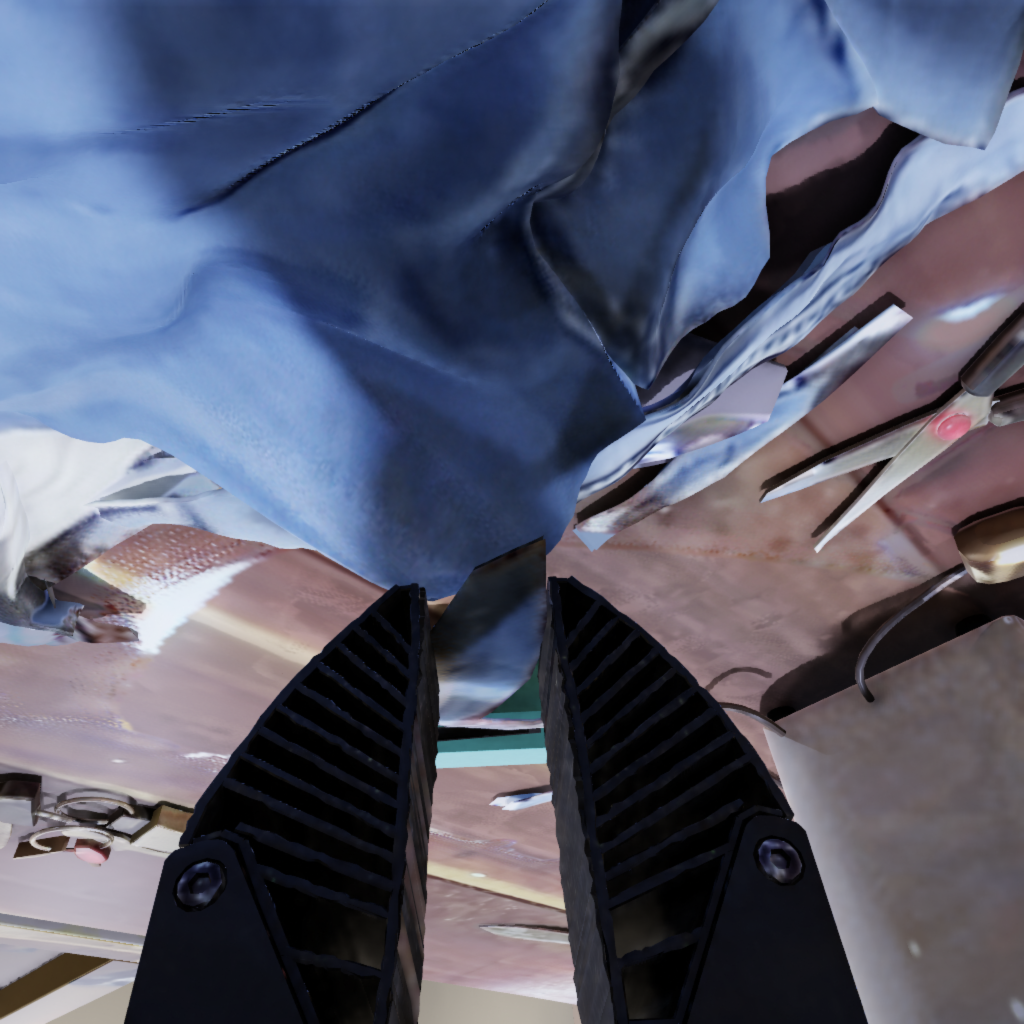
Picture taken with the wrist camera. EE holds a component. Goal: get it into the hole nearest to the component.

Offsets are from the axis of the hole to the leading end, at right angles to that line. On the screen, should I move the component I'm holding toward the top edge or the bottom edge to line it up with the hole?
top

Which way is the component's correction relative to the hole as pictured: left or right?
Left

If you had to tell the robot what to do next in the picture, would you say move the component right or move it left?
I'd say move it left.
